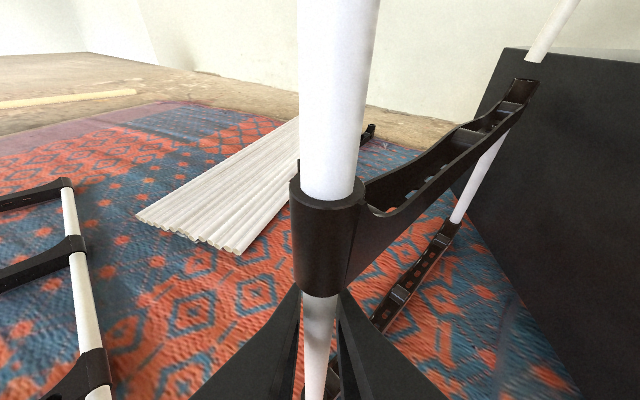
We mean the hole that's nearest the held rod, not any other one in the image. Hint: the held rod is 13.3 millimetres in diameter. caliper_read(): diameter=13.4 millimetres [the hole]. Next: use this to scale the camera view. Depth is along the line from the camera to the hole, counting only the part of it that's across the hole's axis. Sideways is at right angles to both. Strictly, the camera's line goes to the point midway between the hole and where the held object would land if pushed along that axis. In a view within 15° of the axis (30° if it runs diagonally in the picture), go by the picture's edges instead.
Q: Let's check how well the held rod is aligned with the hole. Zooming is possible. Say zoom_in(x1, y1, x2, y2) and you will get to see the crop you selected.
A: zoom_in(480, 0, 590, 110)
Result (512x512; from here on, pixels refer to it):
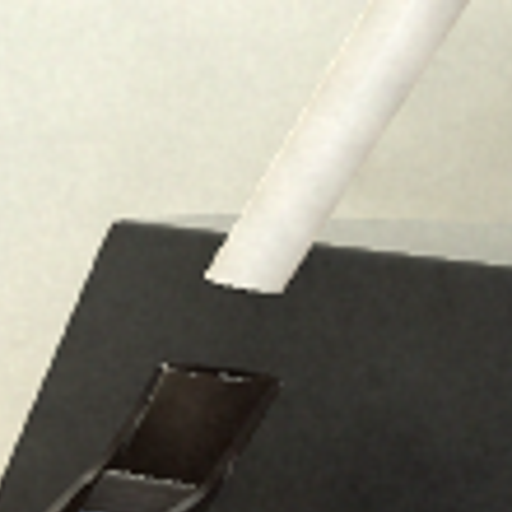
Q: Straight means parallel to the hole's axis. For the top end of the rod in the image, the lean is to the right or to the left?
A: right
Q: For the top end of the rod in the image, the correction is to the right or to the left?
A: left
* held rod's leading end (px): [242, 284]
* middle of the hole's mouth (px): [220, 372]
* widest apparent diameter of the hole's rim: 79 px
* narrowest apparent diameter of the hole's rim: 9 px
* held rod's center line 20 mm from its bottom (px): [318, 162]
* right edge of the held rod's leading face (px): [281, 291]
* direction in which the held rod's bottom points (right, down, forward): [-0.09, 0.74, 0.67]
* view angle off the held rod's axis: 85°
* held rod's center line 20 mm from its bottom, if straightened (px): [304, 161]
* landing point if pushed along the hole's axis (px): [198, 370]
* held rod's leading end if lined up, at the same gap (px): [264, 285]
